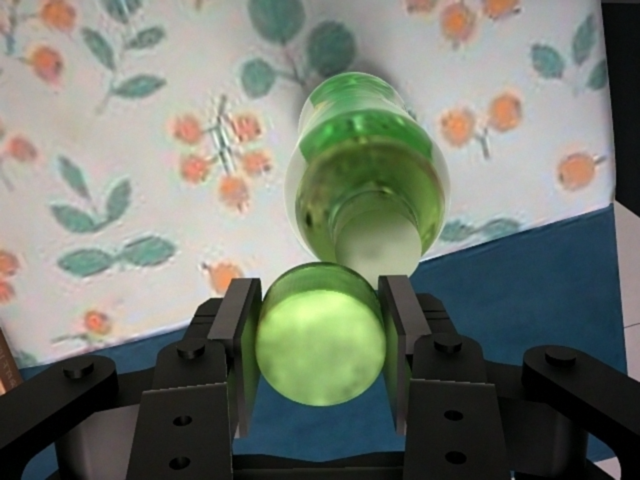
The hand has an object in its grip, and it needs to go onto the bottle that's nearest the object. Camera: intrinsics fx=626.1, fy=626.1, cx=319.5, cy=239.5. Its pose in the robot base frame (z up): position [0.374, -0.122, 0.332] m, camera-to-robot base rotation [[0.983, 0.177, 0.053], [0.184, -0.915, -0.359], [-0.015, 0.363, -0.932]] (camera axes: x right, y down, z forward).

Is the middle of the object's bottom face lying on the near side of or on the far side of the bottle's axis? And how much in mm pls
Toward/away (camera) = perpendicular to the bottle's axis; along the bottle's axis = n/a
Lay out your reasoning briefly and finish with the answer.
Leading end at [321, 318], bottle at [378, 250]
Gap along the axis ≈ 30.7 mm
Pushed straight on, it lands at [322, 268]
Its miss has a component of 13.6 px to the far side
Scale that way ≈ 3.14 px/mm
Offset = 13.6 / 3.14 = 4.3 mm
Final answer: 4.3 mm to the far side

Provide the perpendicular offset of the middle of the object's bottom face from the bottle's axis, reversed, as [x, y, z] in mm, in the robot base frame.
[14.9, 8.6, 0.0]

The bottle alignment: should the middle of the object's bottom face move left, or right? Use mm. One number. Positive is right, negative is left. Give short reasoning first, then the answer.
Leading end at [321, 318], bottle at [378, 250]
Gap along the axis ≈ 30.7 mm
Pushed straight on, it lands at [322, 268]
Its miss has a component of 56.9 px left
Scale that way ≈ 3.42 px/mm
Offset = 56.9 / 3.42 = 16.6 mm
Final answer: 16.6

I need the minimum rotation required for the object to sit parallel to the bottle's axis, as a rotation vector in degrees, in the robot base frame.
[3, 0, 0]

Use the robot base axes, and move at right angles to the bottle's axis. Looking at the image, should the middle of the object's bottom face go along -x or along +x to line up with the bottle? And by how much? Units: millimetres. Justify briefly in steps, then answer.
Move right ≈ 16.6 mm, along [0.96, 0.27, 0.00]
Move to the far side ≈ -4.3 mm, along [0.27, -0.96, 0.00]
x: 16.6 × 0.96 + -4.3 × 0.27 = 14.8 mm
Final answer: 14.8 mm +x

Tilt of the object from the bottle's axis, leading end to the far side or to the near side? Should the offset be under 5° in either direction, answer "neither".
neither

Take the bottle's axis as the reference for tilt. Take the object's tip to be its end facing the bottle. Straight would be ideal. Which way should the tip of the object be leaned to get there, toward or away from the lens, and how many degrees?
Toward the lens, 3°

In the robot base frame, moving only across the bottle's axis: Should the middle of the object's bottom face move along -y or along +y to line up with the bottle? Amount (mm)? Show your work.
Move right ≈ 16.6 mm, along [0.96, 0.27, 0.00]
Move to the far side ≈ -4.3 mm, along [0.27, -0.96, 0.00]
y: 16.6 × 0.27 + -4.3 × -0.96 = 8.6 mm
Final answer: 8.6 mm +y
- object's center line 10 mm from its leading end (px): [320, 336]
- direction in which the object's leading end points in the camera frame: [0.01, -0.31, 0.95]
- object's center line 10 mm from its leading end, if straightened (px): [320, 338]
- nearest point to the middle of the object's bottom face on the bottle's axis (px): [387, 298]
